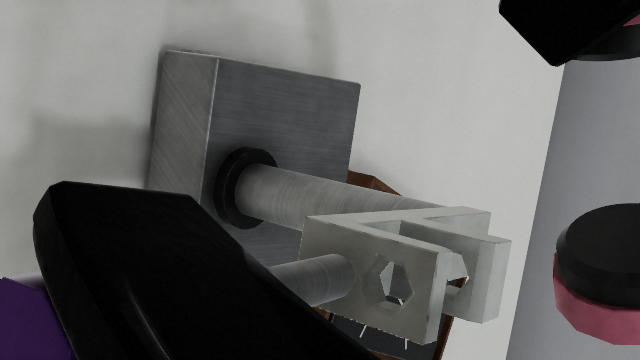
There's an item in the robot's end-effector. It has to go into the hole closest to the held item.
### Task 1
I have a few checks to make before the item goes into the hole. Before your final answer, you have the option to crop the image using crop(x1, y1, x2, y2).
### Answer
crop(240, 130, 470, 360)
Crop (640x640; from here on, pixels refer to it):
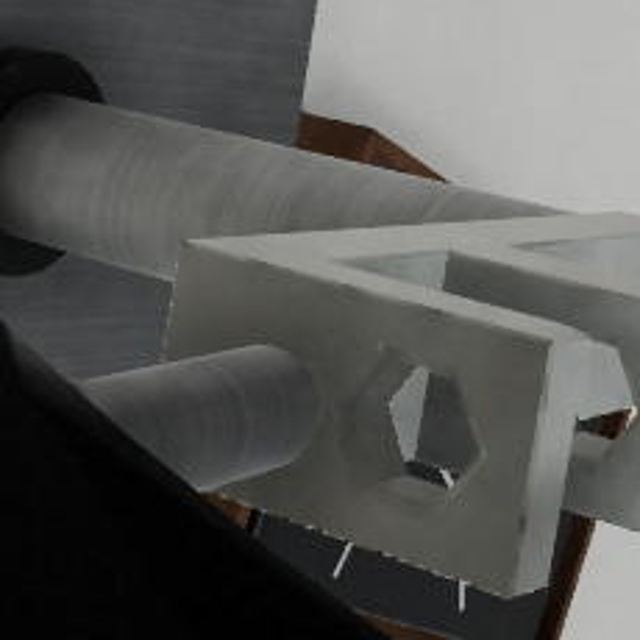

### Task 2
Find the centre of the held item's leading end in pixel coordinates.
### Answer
[286, 400]

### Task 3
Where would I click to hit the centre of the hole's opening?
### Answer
[405, 432]

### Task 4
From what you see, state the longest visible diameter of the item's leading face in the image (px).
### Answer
103 px

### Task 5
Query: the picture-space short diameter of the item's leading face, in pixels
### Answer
88 px

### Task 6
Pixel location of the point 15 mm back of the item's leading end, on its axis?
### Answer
[164, 432]

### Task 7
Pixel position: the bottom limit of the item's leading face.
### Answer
[297, 451]

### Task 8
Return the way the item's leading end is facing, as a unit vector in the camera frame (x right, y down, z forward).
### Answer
[0.51, -0.02, 0.86]

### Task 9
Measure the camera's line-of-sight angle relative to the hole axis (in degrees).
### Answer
32.3 degrees

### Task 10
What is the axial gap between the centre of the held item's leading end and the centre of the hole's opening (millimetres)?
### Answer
10.4 mm

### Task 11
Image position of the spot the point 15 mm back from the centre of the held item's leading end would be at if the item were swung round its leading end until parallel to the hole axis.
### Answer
[145, 425]

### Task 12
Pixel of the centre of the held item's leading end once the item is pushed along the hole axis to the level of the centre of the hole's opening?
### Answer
[371, 385]

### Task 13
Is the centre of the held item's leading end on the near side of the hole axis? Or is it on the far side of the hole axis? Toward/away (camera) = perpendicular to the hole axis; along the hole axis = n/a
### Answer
far side

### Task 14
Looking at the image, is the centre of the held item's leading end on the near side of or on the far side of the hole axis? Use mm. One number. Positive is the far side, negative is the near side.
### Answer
+2.0

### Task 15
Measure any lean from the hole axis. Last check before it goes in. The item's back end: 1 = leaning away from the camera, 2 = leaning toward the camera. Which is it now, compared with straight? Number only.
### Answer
2

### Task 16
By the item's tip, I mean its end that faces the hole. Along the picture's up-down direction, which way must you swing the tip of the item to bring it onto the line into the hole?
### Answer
Downward

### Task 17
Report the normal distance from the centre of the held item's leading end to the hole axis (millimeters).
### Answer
4.2 mm
